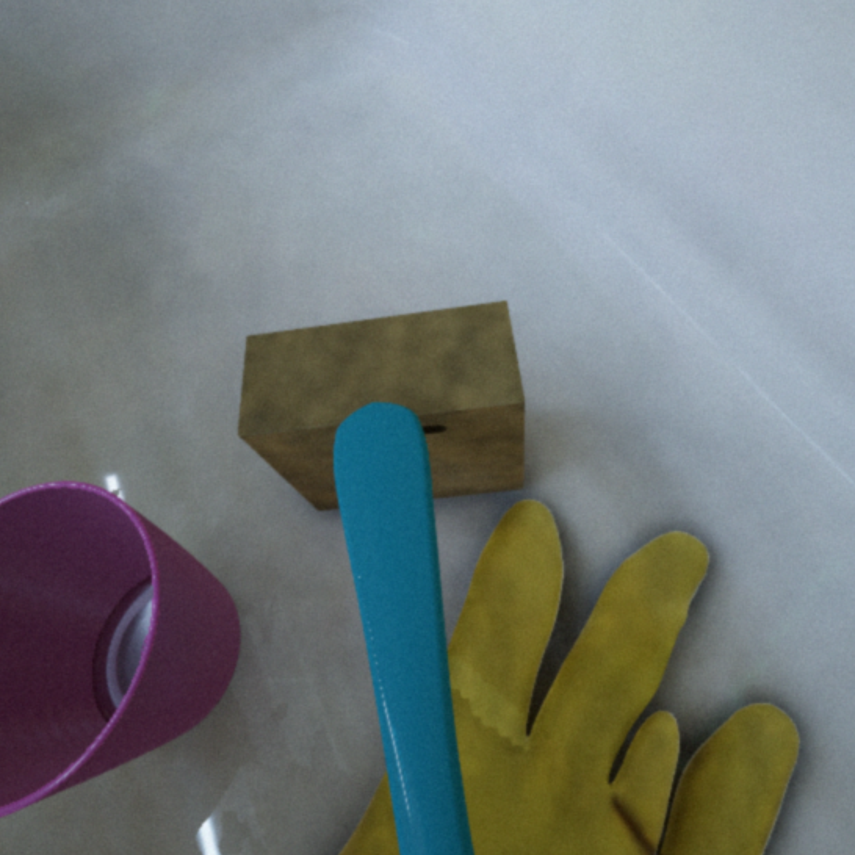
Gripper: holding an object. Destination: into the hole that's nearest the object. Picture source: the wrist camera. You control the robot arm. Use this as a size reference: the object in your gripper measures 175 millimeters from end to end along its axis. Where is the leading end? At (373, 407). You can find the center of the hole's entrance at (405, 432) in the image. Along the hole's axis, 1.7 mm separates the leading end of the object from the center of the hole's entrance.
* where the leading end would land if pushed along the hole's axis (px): (373, 401)
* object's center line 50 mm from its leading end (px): (401, 602)

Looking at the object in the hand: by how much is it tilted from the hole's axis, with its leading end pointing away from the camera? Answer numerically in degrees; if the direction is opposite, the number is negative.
13

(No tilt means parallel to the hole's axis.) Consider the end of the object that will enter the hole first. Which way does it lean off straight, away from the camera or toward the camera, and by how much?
Away from the camera, 13°

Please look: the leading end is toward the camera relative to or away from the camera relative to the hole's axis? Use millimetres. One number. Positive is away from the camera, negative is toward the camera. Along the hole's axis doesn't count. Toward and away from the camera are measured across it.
-22.7

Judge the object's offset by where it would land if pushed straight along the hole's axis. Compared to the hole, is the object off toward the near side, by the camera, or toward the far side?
Toward the near side, 22.7 mm.

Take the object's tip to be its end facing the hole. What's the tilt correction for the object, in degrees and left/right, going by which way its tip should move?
5° right
